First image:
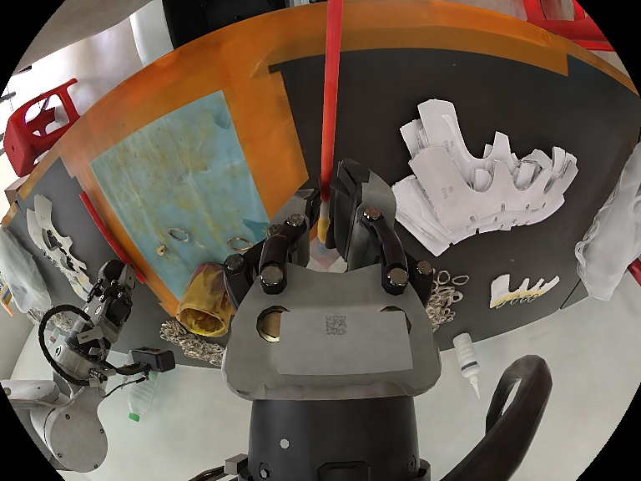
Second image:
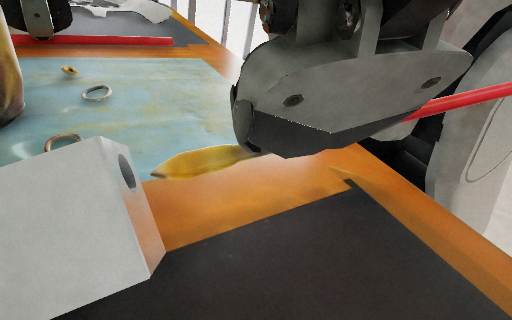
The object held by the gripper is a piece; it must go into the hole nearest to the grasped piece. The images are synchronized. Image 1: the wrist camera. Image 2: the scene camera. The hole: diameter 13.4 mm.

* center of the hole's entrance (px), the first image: (322,250)
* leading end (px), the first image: (323,243)
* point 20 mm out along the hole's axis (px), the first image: (323,238)
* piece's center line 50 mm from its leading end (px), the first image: (325,198)
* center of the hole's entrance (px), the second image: (127,173)
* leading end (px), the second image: (149,174)
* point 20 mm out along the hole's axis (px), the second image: (186,152)
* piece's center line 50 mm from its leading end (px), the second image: (286,142)
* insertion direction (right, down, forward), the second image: [-0.93, 0.34, -0.15]
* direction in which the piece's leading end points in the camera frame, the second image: [-0.95, 0.23, -0.22]
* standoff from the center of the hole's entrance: 0.0058 m
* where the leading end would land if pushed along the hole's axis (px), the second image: (132,180)
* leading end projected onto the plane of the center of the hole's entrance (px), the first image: (323,246)
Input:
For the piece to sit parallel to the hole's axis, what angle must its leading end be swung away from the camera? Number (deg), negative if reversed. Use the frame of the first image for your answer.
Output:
8
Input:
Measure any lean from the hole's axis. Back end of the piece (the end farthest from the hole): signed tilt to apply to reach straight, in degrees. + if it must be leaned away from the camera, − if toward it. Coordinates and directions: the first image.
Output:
-8°
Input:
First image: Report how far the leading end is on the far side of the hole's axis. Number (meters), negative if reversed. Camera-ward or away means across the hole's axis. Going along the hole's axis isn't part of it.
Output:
0.0034
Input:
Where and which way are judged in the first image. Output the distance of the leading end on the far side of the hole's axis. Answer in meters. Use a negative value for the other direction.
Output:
0.0034
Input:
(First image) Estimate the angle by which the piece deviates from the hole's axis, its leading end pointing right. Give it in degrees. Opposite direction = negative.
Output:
-1
